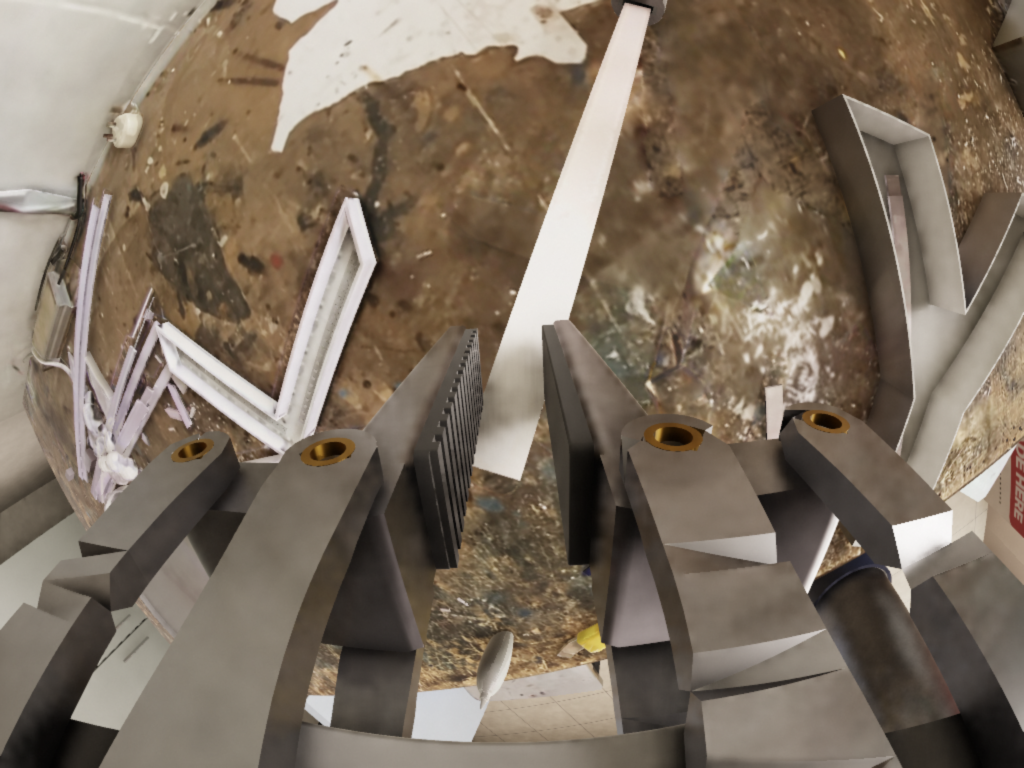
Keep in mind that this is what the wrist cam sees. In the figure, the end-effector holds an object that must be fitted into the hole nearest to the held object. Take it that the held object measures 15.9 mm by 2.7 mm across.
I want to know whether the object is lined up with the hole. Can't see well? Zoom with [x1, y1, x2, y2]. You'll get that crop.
[570, 0, 670, 100]
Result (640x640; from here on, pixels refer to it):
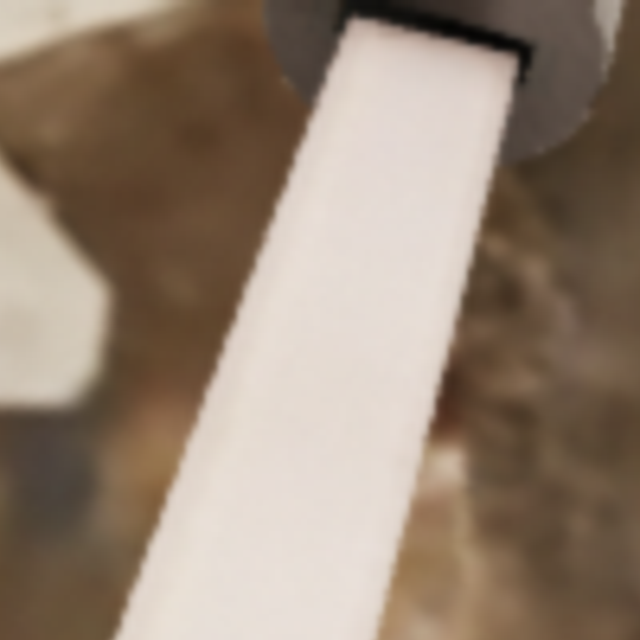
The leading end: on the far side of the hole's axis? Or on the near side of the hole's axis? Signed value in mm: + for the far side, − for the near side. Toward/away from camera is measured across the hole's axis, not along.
0
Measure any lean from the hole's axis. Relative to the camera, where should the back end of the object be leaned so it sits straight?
Away from the camera
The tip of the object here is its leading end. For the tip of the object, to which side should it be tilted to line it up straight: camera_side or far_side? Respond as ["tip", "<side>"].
["tip", "camera_side"]
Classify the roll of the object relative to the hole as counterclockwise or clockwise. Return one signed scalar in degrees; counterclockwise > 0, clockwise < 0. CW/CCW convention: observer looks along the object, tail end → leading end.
+2
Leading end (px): [432, 47]
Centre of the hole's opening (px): [433, 37]
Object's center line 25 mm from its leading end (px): [403, 140]
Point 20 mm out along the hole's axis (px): [404, 134]
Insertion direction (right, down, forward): [0.30, -0.94, 0.14]
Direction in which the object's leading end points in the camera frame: [0.30, -0.91, 0.28]
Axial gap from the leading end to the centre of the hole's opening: 2 mm
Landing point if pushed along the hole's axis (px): [435, 37]
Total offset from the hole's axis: 0 mm
